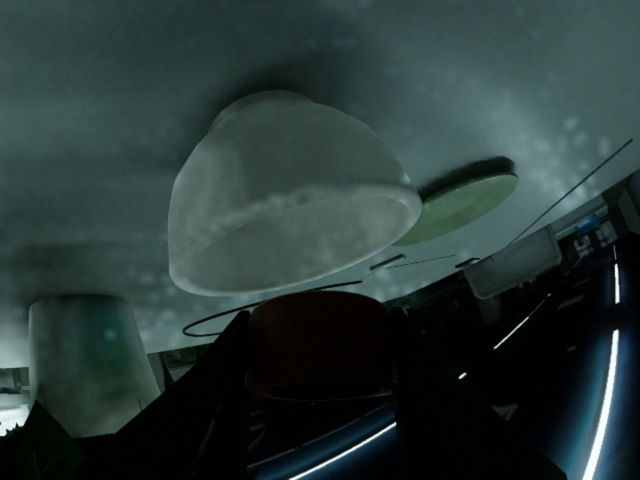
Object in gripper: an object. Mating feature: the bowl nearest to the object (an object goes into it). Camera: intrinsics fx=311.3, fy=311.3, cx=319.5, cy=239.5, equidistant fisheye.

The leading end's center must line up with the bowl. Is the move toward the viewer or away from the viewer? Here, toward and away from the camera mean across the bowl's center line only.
away

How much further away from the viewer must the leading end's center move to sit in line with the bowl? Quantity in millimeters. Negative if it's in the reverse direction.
4.2

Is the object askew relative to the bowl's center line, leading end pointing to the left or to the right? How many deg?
right, 15 deg

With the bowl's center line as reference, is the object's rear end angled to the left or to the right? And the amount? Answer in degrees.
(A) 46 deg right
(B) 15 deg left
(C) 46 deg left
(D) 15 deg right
B

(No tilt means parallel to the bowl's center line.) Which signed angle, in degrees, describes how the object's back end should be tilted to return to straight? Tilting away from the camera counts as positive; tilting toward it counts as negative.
+18°
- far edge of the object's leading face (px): (321, 339)
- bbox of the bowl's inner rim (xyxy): [186, 197, 410, 294]
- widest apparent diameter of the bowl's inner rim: 232 px
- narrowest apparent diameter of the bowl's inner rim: 72 px
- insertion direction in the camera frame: [-0.30, -0.90, 0.31]
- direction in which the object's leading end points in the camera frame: [-0.02, -0.81, 0.59]
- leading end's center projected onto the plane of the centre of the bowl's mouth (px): (300, 254)
